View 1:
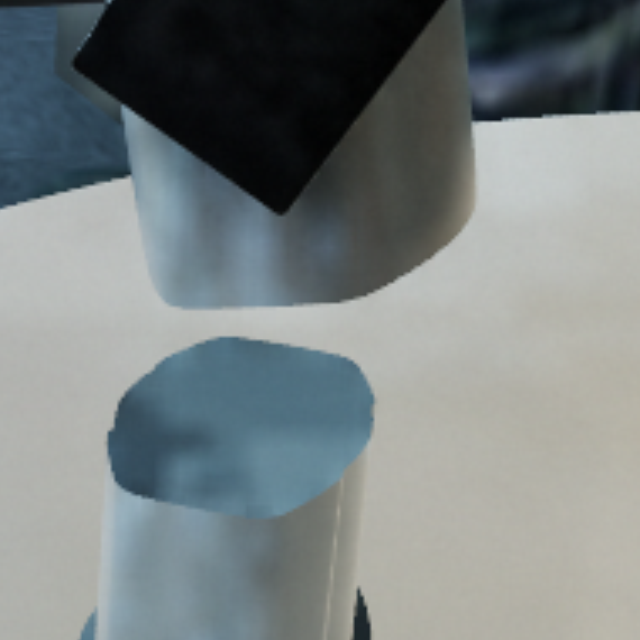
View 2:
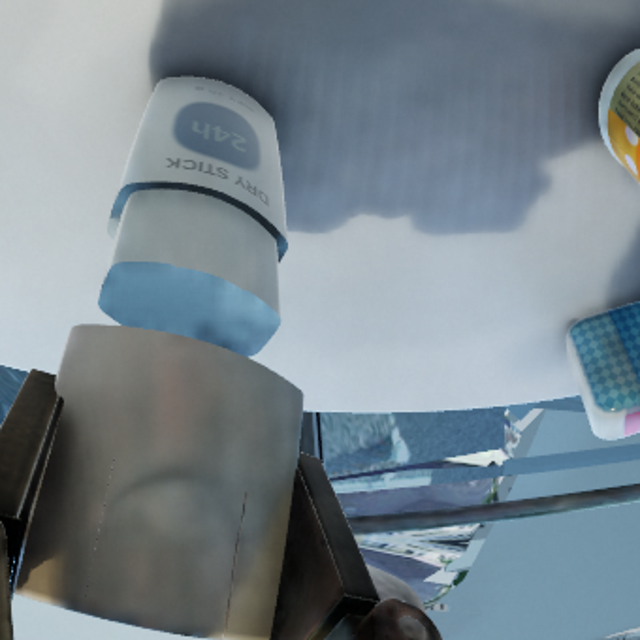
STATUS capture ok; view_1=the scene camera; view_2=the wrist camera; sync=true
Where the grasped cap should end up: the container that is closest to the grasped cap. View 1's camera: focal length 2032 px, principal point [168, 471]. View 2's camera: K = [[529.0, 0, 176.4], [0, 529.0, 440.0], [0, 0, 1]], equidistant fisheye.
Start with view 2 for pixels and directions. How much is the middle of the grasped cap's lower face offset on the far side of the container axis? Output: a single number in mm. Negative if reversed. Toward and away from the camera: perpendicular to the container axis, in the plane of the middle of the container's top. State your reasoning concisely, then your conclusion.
View 2: leading end at [182, 375], container at [189, 313]
View 1: leading end at [314, 223], container at [245, 416]
Let g be the gap along the axis, d the offset away from view 2's camera, and s the offset to the right in view 2
s ≈ 0.1 mm
In view 2 it looks 11.7 mm out along the axis: 0.72 g + 0.69 d = 11.7
In view 1 it looks 5.0 mm across the axis (right is positive): -1.0 d + 0.08 s = 5.0
Solving: g = 21.0 mm, d = -5.0 mm
Answer: -5.0

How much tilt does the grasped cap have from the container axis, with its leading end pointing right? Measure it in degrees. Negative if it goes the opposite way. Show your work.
Leading end at [182, 375]
30 mm back along its center line: [150, 534]
If it were straight, that would be at [165, 527]
The difference has a component of 14.8 px left
At about 6.1 px/mm, that's 14.8 / 6.1 = 2.4 mm
Its rear end leans asin(2.4 / 30) = 5° that way, so its leading end points right
Answer: 5

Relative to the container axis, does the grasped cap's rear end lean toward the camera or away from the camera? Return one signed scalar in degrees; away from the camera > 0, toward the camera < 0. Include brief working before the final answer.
If it were straight, the grasped cap would be seen about 53° from end-on
It's seen about 65° from end-on
Its rear end leans 65 - 53 = 12° away from the camera, so its leading end points toward the camera
Answer: 12
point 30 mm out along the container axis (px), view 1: [269, 128]
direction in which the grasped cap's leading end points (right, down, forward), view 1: [0.14, 0.91, 0.40]
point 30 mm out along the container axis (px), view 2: [175, 431]
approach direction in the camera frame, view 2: [0.09, -0.86, 0.50]
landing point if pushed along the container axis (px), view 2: [191, 297]
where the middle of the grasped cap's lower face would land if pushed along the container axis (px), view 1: [295, 418]
